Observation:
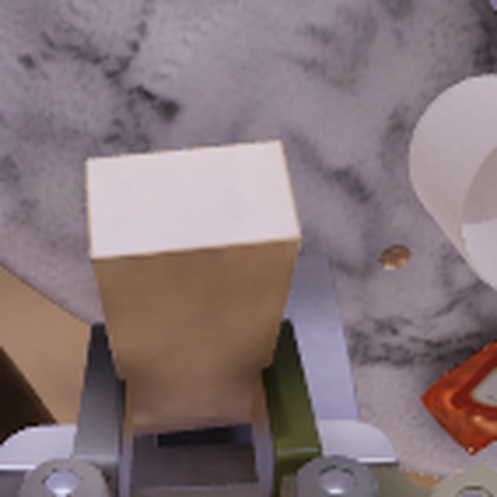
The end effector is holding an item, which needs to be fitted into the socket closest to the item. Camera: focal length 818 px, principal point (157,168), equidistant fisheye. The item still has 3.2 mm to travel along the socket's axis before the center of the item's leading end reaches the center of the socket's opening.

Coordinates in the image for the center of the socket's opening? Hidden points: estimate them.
(216,411)
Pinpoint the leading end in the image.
(190,396)
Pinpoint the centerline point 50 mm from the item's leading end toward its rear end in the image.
(190,288)
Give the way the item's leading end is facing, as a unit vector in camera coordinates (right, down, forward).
[0.04, 0.57, 0.82]
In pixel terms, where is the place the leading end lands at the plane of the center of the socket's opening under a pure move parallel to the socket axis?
(190,404)
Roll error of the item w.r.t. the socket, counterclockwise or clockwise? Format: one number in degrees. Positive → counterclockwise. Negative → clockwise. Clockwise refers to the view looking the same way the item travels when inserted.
4
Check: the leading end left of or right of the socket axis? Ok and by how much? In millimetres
Left, 5 mm
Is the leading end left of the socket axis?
Yes
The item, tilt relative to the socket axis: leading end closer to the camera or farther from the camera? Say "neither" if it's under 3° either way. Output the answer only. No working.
Farther
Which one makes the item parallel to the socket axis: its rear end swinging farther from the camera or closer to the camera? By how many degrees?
Farther, 12°
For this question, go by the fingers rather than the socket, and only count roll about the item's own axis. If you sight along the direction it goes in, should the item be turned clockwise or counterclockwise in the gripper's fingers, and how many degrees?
Clockwise, 5 degrees
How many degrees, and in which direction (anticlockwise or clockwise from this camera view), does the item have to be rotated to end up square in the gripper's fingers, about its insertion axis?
5°, clockwise
